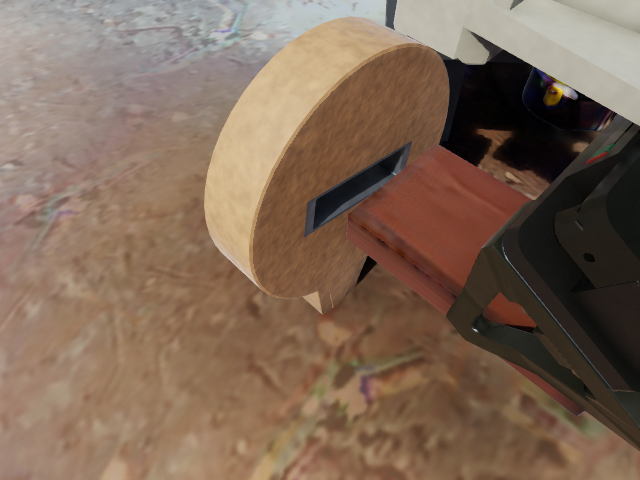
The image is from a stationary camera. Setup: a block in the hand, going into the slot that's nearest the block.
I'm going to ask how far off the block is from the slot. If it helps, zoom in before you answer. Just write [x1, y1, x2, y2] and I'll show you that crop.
[230, 10, 520, 300]
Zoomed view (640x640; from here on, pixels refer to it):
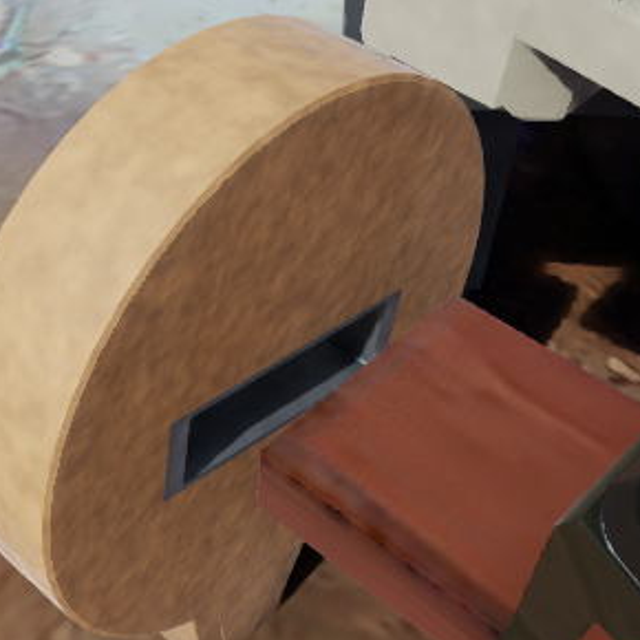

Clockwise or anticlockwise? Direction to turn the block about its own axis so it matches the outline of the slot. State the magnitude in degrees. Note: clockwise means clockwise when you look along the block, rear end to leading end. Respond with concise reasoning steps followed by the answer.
Across its leading end, its midline runs from [256, 479] to [447, 321]
Matched to the slot, that would run from [258, 461] to [442, 339]
So it's rolled about 10° anticlockwise
Final answer: Clockwise, 10 deg

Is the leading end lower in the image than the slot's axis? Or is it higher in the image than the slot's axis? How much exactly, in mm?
Higher, 7.0 mm

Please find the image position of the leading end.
[357, 396]

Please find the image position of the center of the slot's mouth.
[289, 389]

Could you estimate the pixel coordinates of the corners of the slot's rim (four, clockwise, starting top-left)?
[190, 418], [387, 302], [370, 366], [182, 485]

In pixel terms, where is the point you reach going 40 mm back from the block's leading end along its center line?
[514, 501]

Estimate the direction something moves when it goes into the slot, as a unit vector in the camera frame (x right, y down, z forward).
[-0.70, -0.56, 0.45]

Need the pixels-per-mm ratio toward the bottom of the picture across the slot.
4.6

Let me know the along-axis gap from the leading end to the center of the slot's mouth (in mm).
13.6 mm

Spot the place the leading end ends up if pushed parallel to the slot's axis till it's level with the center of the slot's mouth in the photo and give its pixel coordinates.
[309, 364]

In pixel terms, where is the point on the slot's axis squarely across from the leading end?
[336, 422]
